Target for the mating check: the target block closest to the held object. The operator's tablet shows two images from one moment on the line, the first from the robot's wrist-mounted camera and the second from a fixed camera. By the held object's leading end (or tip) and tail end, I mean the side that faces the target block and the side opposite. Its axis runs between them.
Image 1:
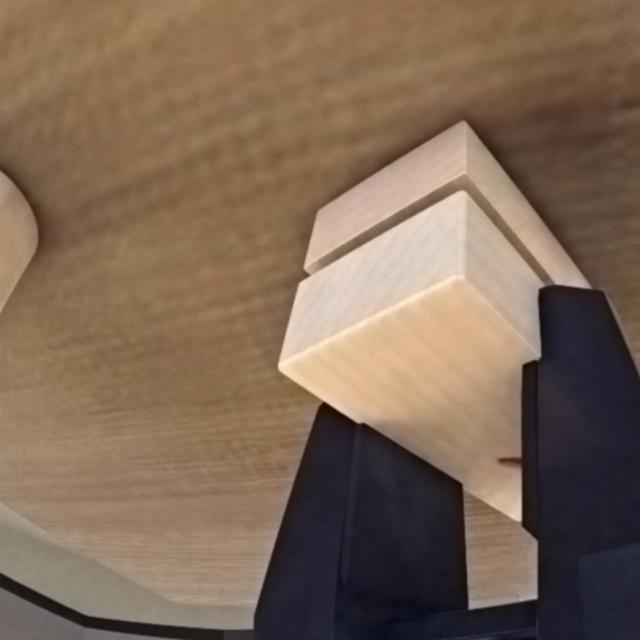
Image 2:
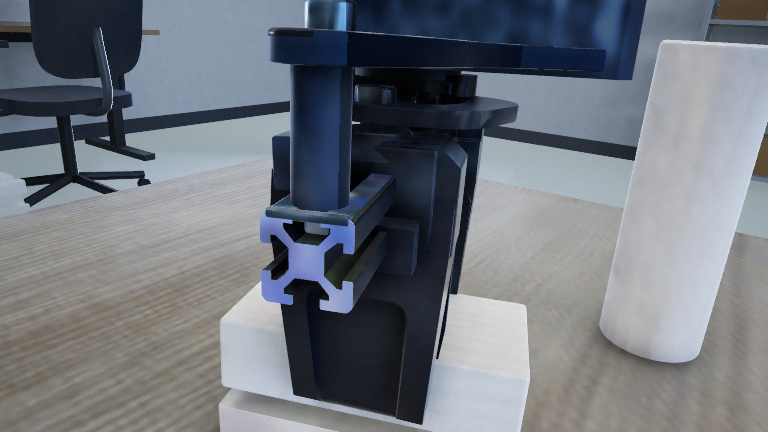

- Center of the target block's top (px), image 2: [371, 389]
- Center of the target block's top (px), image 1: [492, 337]
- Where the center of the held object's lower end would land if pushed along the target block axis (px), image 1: [494, 329]
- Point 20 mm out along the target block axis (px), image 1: [498, 441]
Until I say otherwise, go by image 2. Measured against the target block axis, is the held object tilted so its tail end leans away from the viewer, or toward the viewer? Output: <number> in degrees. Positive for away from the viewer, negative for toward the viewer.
1
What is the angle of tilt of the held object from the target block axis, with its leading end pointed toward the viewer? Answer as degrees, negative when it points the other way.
1
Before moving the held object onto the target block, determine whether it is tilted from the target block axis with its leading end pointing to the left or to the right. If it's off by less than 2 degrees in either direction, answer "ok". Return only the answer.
ok
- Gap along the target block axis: 5.0 mm
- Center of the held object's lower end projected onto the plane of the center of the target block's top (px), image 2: [376, 393]
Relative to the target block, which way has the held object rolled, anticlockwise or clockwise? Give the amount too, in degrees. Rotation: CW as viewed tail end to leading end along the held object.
0 degrees
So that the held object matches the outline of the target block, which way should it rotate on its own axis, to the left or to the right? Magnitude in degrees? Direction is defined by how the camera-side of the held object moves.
0 degrees
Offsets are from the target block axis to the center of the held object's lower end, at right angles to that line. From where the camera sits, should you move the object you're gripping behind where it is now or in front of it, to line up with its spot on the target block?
Behind
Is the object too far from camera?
No
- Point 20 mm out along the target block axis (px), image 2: [375, 310]
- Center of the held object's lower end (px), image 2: [377, 374]
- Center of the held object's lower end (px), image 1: [496, 353]
